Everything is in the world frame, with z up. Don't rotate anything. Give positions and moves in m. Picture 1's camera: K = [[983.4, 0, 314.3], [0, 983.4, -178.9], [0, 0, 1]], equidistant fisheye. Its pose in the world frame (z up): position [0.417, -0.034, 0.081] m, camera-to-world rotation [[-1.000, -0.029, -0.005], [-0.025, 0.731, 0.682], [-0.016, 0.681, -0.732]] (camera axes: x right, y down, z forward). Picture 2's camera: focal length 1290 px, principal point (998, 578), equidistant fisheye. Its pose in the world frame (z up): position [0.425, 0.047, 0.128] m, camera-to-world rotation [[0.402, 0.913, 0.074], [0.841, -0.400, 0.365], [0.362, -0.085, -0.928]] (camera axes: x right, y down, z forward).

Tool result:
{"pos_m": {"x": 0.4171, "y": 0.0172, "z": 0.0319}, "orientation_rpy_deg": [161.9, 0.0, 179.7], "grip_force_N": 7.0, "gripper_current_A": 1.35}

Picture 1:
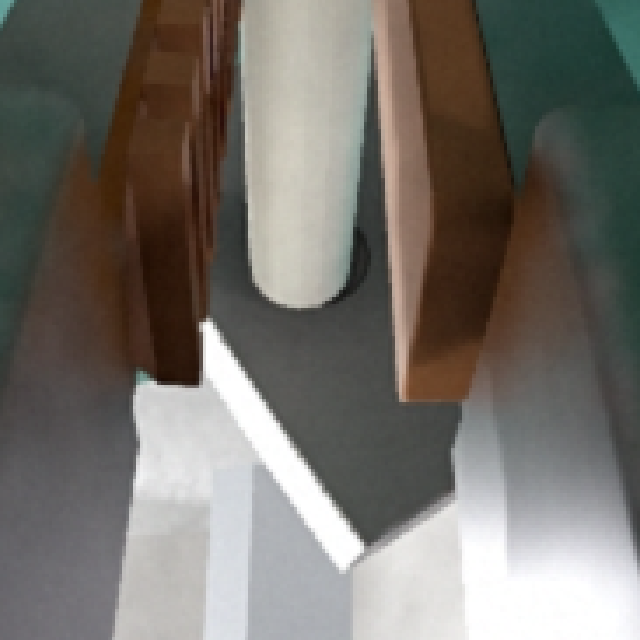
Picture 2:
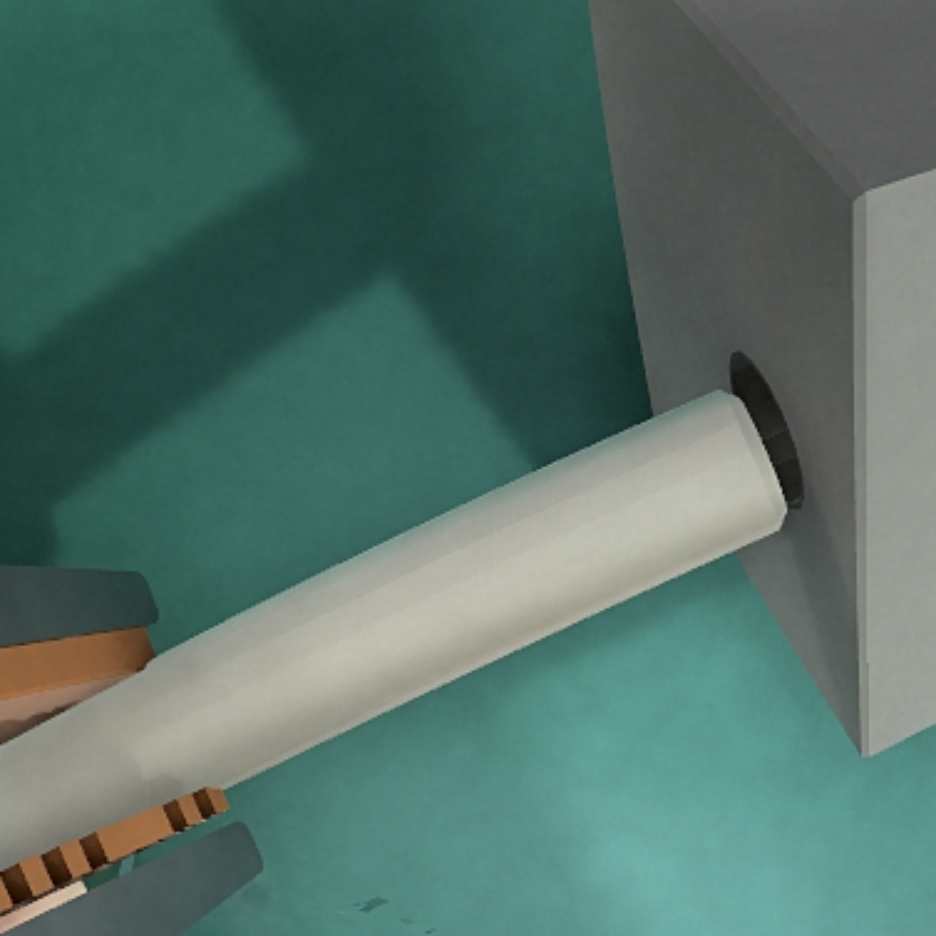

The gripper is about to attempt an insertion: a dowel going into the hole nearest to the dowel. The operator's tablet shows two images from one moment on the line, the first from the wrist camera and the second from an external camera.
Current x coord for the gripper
0.4171

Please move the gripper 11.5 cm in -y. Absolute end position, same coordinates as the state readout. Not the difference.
{"x": 0.4171, "y": -0.0978, "z": 0.0319}

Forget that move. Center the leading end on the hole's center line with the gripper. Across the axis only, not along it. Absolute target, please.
{"x": 0.4155, "y": 0.0172, "z": 0.0295}
